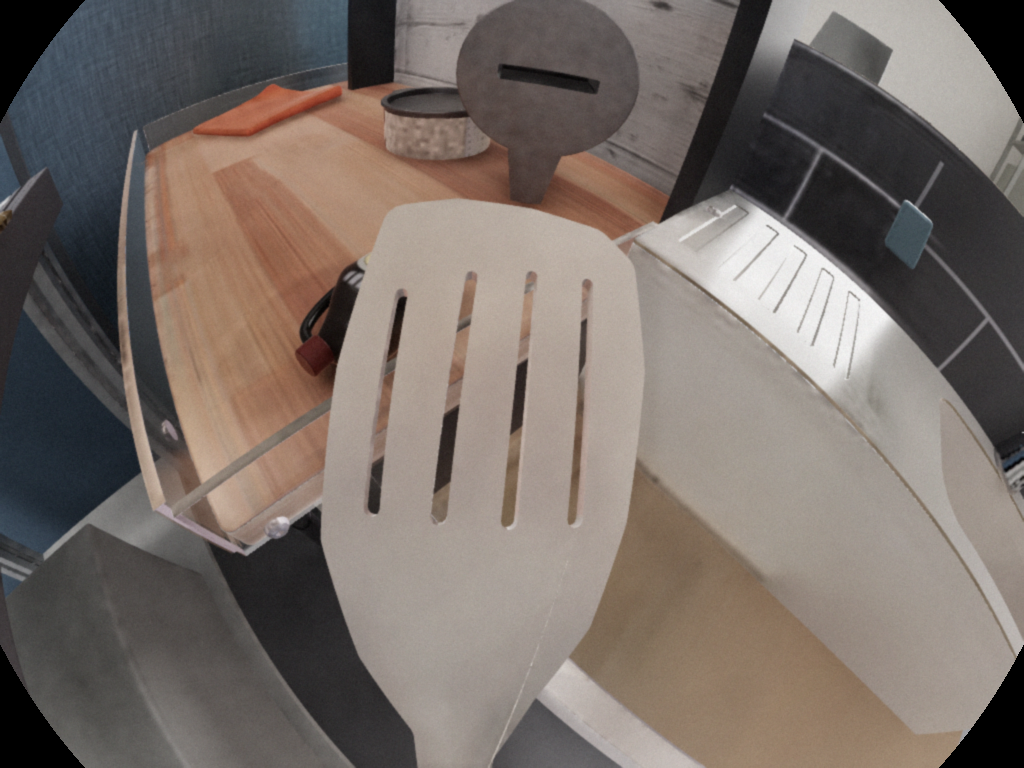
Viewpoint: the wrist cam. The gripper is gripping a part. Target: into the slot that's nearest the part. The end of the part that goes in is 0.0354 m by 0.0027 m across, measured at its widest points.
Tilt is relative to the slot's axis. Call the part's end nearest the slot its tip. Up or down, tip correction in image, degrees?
Down 19°
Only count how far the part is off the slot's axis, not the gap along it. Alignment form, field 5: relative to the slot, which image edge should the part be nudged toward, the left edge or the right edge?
Right edge
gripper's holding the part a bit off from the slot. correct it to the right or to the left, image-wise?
to the right
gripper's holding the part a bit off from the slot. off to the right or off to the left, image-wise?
to the left
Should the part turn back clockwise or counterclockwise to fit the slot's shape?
counterclockwise
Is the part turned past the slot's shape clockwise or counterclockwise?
clockwise
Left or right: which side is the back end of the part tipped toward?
Left
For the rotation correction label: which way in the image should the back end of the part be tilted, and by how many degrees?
Right, 2°
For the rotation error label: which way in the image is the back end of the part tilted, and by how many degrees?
Left, 2°
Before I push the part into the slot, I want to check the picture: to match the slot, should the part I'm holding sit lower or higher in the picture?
lower
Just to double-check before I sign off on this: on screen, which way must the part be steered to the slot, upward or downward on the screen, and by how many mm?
Downward, 0.7 mm
